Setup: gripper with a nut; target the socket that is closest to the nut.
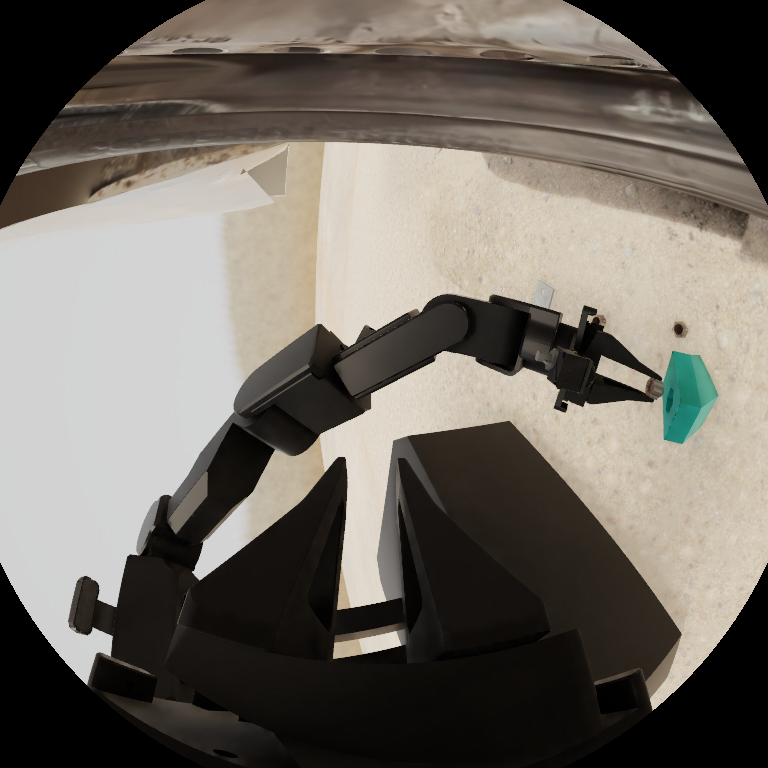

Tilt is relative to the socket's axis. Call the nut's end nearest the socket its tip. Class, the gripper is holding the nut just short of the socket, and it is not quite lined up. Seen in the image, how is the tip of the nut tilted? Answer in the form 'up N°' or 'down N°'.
down 6°
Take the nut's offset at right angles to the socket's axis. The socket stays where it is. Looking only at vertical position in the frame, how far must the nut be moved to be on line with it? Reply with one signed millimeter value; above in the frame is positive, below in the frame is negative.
-7.6 mm
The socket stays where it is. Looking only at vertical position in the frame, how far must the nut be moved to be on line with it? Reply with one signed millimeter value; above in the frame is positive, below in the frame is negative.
-7.6 mm
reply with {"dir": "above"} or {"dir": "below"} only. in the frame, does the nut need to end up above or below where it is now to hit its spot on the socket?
{"dir": "below"}
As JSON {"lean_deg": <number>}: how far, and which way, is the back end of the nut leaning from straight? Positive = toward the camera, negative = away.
{"lean_deg": 19}
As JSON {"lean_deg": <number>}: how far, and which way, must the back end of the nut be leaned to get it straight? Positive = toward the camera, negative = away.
{"lean_deg": -19}
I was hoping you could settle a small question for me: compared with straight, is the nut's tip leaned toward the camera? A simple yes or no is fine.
No
